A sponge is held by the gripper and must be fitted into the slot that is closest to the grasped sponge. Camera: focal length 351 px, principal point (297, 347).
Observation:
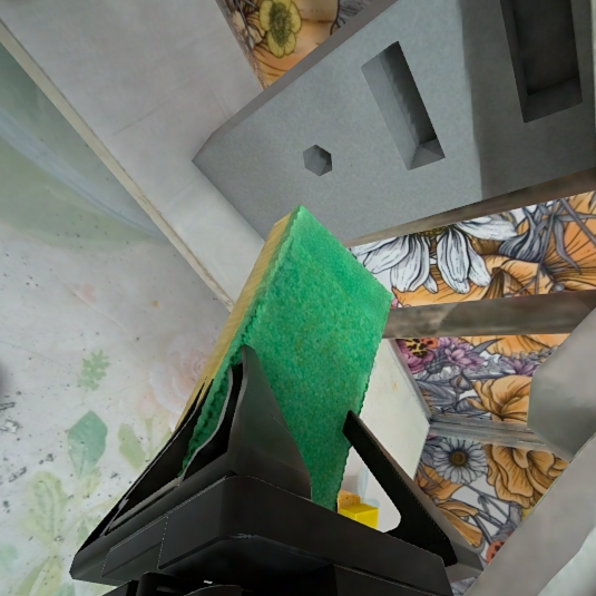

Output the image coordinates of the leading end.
(336, 260)
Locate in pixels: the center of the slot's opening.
(404, 115)
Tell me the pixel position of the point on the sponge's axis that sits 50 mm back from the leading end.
(304, 345)
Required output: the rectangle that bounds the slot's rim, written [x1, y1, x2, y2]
[357, 39, 445, 172]
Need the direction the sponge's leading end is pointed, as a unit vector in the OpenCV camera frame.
[0.33, -0.86, 0.40]
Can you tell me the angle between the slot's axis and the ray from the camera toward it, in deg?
30 degrees
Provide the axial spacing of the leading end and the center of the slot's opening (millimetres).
112.5 mm
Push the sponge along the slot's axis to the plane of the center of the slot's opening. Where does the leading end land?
(390, 126)
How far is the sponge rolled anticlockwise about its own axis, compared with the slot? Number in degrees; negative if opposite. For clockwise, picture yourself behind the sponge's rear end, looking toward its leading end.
+9
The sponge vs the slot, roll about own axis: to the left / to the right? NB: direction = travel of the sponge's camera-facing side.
left
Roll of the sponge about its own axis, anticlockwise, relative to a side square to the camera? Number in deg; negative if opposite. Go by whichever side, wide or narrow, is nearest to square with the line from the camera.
-33
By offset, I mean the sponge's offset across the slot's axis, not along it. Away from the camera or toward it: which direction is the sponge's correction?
Toward the camera.
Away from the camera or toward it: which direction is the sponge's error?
Away from the camera.
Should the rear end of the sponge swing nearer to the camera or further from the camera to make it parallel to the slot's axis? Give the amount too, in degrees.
0 degrees
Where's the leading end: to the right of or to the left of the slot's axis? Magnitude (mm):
left, 5.6 mm
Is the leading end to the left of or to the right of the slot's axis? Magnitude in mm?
left, 5.6 mm
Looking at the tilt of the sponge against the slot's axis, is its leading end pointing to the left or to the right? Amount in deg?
left, 1 degree
